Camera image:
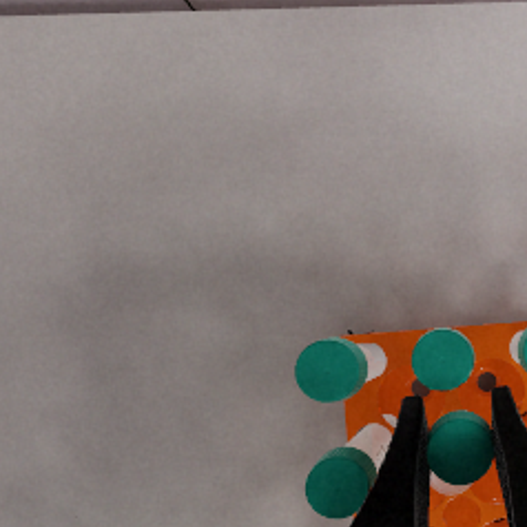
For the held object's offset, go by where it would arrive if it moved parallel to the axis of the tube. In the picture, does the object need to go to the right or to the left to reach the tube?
It needs to go to the left.
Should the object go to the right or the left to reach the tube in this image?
The left
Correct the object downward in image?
Yes
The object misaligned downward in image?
No
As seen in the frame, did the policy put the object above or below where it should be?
Above
